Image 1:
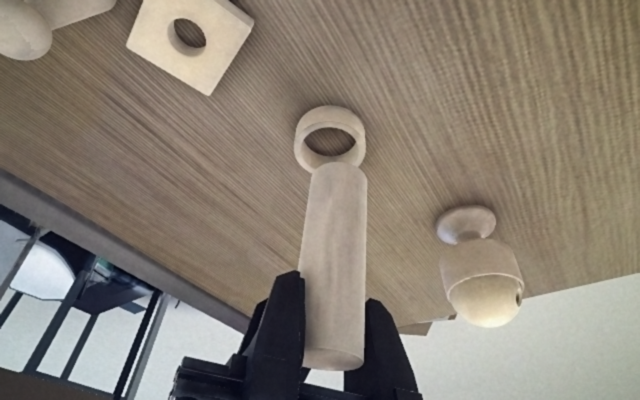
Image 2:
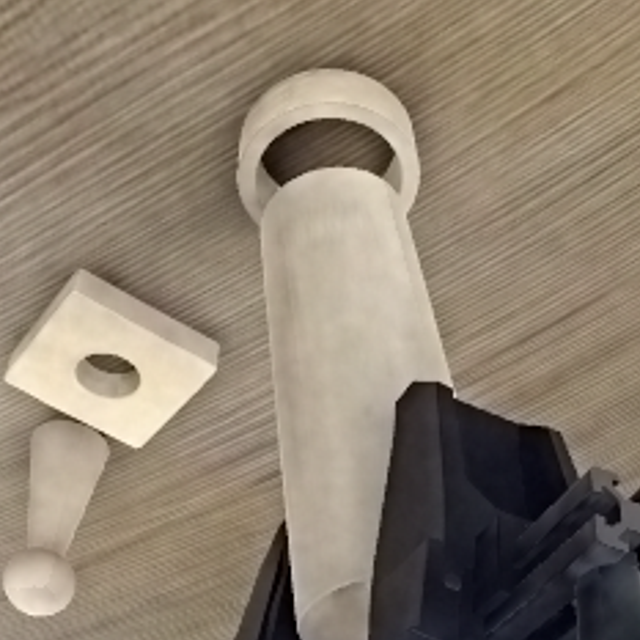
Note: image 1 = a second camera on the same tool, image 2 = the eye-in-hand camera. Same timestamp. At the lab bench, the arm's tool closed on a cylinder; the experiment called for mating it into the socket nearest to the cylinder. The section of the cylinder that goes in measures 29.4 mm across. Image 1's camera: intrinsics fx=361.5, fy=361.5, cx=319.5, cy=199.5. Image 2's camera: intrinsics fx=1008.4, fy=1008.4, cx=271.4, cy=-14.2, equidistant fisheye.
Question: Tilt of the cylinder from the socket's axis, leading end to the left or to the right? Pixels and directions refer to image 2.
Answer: left
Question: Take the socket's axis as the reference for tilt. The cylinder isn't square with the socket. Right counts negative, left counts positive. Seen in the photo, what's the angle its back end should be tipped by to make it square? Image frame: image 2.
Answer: 5°
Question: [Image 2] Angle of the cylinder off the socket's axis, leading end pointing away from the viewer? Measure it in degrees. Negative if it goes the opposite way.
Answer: -3
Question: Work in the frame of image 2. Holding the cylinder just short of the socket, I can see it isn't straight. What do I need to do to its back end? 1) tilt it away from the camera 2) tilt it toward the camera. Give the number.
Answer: 2
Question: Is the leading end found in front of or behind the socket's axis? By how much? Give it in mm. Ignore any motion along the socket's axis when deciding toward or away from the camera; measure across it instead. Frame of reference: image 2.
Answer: in front, 5.7 mm
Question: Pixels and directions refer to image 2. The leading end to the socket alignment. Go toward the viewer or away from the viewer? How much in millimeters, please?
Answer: away, 5.7 mm
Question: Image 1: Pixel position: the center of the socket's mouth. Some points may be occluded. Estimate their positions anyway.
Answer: (329, 151)
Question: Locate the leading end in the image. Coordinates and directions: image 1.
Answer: (339, 180)
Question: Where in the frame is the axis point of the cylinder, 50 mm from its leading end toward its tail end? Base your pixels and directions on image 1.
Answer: (332, 265)
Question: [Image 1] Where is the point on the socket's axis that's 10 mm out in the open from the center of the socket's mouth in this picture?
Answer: (329, 163)
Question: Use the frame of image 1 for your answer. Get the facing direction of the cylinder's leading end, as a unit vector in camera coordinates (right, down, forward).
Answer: [0.09, -0.78, 0.61]
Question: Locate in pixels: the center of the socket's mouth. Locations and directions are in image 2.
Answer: (328, 181)
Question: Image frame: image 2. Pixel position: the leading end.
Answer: (332, 223)
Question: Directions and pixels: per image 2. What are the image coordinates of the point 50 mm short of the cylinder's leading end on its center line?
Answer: (367, 412)
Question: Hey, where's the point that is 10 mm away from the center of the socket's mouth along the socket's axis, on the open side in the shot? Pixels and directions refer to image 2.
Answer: (329, 207)
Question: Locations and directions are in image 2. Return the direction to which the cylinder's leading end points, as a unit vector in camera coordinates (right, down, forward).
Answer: [-0.07, -0.44, 0.90]
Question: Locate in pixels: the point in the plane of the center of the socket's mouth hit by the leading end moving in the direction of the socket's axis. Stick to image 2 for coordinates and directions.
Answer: (329, 160)
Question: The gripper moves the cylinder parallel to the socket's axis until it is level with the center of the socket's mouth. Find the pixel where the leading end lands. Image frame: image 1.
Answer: (339, 152)
